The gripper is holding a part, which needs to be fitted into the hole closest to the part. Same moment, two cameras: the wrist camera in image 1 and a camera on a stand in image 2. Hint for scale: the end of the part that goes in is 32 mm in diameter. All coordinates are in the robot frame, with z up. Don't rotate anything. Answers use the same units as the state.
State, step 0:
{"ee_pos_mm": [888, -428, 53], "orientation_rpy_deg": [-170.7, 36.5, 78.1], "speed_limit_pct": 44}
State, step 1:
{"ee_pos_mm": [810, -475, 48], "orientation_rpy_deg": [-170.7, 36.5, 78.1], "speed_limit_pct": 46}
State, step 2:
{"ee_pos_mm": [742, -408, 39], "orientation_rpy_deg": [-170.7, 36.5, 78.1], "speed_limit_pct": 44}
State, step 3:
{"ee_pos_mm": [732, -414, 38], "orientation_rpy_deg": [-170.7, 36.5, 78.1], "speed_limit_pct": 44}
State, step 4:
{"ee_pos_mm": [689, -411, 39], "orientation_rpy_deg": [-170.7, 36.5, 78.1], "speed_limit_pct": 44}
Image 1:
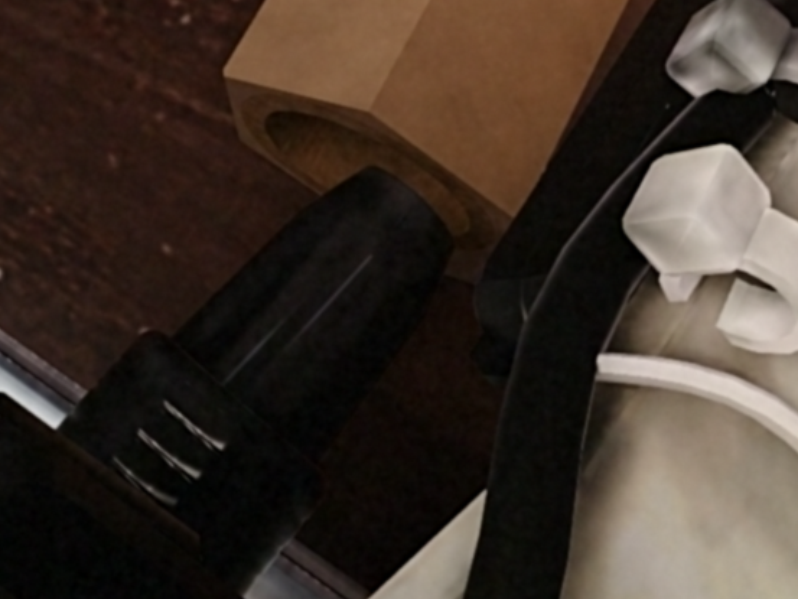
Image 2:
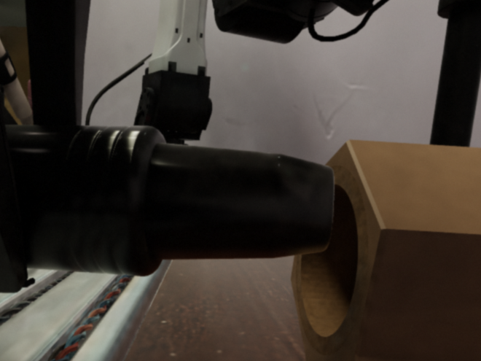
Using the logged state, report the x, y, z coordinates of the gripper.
[689, -411, 39]
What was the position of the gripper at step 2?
[742, -408, 39]
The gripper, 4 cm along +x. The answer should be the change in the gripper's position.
[40, 0, 0]
